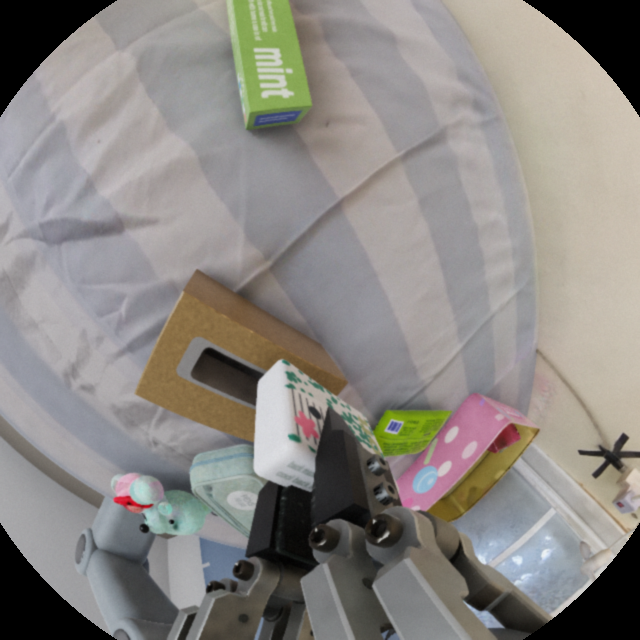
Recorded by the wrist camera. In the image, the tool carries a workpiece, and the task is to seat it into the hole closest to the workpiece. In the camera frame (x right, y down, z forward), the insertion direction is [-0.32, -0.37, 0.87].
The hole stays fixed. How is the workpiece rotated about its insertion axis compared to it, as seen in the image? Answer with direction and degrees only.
clockwise 6 degrees
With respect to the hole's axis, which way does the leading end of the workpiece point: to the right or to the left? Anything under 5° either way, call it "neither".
Right
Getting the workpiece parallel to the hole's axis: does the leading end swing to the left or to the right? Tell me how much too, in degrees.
9° left
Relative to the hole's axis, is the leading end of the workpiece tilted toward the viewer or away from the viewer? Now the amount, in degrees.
4° away
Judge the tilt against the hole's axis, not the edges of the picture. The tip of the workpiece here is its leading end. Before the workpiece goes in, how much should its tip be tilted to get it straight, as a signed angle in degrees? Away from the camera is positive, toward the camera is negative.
-4°
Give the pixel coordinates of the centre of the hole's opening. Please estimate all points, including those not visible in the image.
(248, 385)
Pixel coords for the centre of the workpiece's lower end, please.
(315, 400)
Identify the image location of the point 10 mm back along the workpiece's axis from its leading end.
(318, 414)
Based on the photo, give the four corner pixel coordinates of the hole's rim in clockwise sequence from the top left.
(206, 345), (303, 391), (283, 416), (188, 376)
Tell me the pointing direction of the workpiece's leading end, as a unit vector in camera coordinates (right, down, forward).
[-0.16, -0.35, 0.92]
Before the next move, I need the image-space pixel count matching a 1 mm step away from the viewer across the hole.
1.6
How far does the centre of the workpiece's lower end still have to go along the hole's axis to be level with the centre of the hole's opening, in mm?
21.5 mm
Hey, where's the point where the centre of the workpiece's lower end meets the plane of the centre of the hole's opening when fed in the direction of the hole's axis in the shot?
(303, 376)
